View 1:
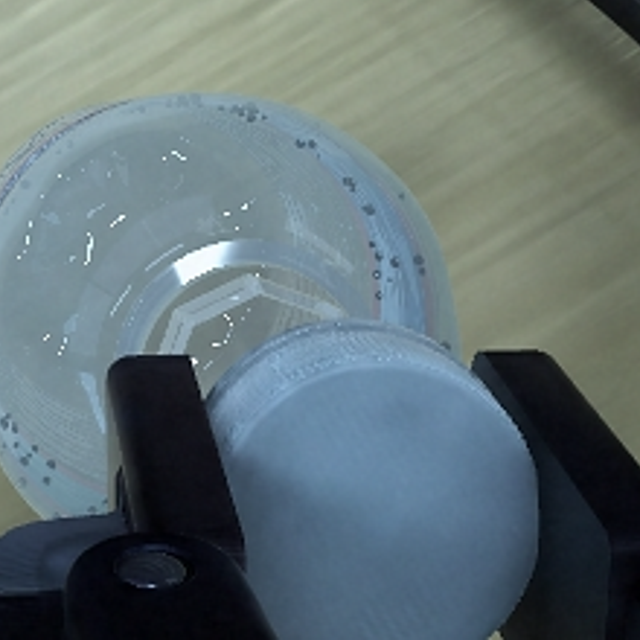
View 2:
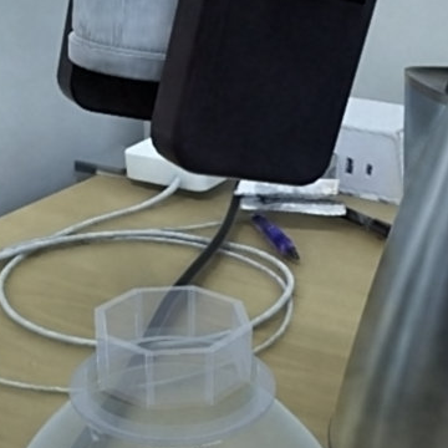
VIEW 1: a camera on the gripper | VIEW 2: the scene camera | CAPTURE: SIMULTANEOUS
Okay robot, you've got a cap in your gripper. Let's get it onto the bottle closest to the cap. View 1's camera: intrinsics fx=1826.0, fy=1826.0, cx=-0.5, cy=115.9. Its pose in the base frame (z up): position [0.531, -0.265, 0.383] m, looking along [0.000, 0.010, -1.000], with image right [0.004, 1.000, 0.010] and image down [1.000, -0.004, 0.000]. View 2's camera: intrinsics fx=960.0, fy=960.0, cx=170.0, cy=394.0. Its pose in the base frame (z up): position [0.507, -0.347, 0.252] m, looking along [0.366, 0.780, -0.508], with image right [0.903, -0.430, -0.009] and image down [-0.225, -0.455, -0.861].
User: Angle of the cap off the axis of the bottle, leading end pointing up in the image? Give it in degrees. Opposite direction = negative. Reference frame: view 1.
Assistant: 4

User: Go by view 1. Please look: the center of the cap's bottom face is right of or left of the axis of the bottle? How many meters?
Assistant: 0.0015 m right

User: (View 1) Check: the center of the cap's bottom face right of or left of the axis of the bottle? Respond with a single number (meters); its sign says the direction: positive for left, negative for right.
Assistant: -0.0015

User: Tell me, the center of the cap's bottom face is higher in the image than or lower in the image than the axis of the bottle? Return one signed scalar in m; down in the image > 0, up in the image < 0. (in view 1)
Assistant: 0.0025

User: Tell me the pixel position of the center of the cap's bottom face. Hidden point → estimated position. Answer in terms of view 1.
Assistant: (345, 481)

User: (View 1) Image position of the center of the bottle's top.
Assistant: (265, 391)

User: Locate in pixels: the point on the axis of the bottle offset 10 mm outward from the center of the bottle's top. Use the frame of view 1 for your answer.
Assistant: (281, 406)

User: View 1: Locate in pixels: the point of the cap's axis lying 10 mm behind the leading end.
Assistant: (370, 515)

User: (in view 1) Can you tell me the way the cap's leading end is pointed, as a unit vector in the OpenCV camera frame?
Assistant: [-0.01, -0.07, 1.00]

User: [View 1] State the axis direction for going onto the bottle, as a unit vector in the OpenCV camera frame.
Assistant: [-0.01, 0.00, 1.00]

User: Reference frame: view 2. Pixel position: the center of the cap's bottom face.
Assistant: (182, 62)

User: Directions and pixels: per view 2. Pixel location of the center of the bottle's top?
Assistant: (171, 317)

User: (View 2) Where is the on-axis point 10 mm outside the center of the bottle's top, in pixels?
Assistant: (171, 252)

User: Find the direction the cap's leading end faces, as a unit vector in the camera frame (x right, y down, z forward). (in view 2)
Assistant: [-0.06, 0.88, 0.48]

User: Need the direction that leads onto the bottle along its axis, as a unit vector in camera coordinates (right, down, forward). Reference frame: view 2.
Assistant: [0.01, 0.86, 0.51]

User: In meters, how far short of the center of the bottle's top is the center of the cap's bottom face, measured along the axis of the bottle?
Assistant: 0.0347 m

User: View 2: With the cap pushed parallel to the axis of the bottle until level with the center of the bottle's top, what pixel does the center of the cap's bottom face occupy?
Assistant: (182, 310)

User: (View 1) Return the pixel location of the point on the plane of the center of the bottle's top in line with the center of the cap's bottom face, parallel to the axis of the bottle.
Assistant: (280, 415)

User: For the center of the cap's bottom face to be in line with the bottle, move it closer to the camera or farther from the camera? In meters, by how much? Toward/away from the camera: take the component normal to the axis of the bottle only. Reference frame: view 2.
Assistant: 0.0025 m closer

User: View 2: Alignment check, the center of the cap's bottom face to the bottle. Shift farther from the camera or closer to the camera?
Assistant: closer

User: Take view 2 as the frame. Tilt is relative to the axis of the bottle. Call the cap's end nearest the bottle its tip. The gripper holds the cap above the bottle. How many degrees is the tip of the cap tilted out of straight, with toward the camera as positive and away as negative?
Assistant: +2°
